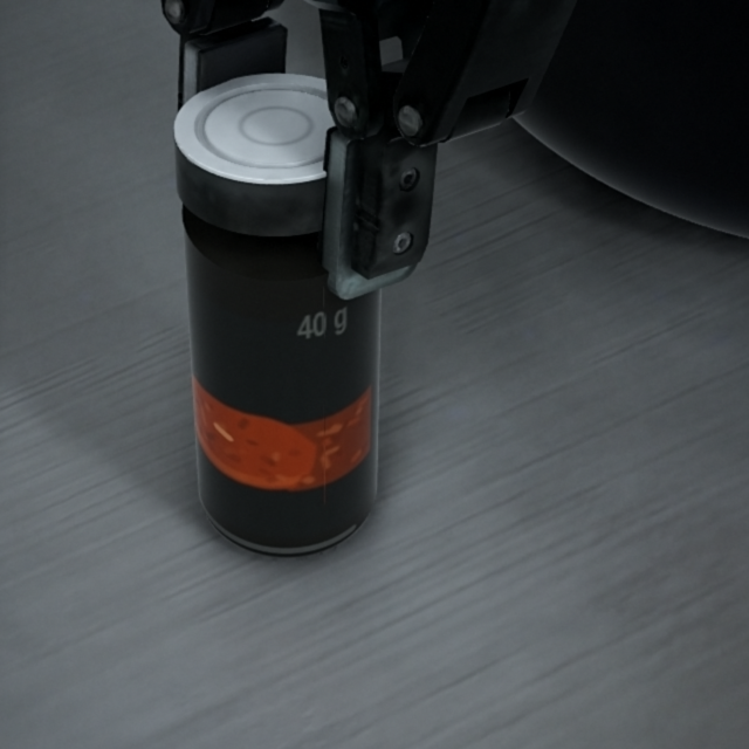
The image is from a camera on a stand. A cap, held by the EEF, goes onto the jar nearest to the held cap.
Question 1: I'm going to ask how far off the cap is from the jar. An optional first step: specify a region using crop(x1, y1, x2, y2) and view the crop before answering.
crop(80, 0, 510, 430)
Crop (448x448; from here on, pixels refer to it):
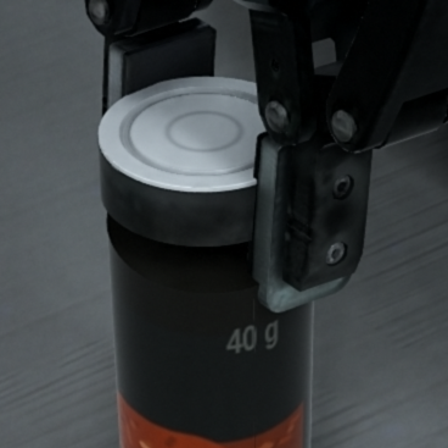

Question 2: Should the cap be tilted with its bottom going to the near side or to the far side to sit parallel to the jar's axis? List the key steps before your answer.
If it were straight, the cap would be seen about 47° from end-on
It's seen about 57° from end-on
Its back end leans 57 - 47 = 10° to the far side, so its bottom points to the near side
Answer: far side

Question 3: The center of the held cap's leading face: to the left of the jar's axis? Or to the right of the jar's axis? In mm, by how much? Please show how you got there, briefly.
Bottom at x=205, y=187, jar at x=211, y=217
Gap along the axis ≈ 3.8 mm
Pushed straight on, it lands at x=205, y=202
Its miss has a component of 5.0 px left
Scale that way ≈ 5.16 px/mm
Offset = 5.0 / 5.16 = 1.0 mm
Answer: 1.0 mm left

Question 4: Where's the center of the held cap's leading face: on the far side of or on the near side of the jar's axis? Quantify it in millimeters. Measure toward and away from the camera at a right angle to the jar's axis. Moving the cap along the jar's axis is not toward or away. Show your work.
Bottom at x=205, y=187, jar at x=211, y=217
Gap along the axis ≈ 3.8 mm
Pushed straight on, it lands at x=205, y=202
Its miss has a component of 15.5 px to the far side
Scale that way ≈ 3.55 px/mm
Offset = 15.5 / 3.55 = 4.4 mm
Answer: 4.4 mm to the far side
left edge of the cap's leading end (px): x=99, y=189
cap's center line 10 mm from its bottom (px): x=204, y=143
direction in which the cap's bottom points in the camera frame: [-0.01, 0.80, 0.60]
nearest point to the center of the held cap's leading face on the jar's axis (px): x=210, y=203
